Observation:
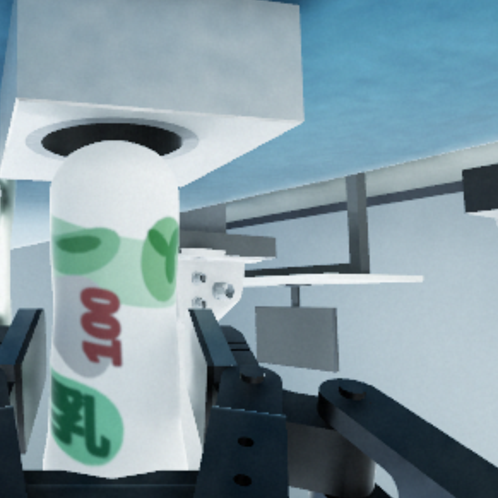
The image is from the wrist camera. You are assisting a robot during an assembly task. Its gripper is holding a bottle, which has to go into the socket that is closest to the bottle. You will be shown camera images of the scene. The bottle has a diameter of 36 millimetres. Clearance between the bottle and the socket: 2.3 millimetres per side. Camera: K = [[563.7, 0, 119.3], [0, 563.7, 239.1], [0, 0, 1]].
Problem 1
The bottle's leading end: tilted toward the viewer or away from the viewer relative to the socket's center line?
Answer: away
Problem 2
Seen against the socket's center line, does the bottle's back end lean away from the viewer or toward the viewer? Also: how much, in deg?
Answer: 8.3° toward
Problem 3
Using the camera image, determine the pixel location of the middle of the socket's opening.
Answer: (112, 144)
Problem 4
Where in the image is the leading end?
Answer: (114, 153)
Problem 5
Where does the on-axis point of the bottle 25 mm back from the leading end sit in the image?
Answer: (114, 237)
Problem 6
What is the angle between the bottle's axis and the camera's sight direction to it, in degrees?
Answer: 67.0
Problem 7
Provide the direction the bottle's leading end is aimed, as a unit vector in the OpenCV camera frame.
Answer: [-0.01, -0.97, 0.25]
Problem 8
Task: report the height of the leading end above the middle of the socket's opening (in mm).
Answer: 2.4
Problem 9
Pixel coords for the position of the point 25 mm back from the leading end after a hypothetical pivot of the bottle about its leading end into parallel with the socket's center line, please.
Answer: (114, 239)
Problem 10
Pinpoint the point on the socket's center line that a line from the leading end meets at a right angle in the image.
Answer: (112, 152)
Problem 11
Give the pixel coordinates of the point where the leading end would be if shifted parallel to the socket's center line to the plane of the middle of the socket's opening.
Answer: (114, 144)
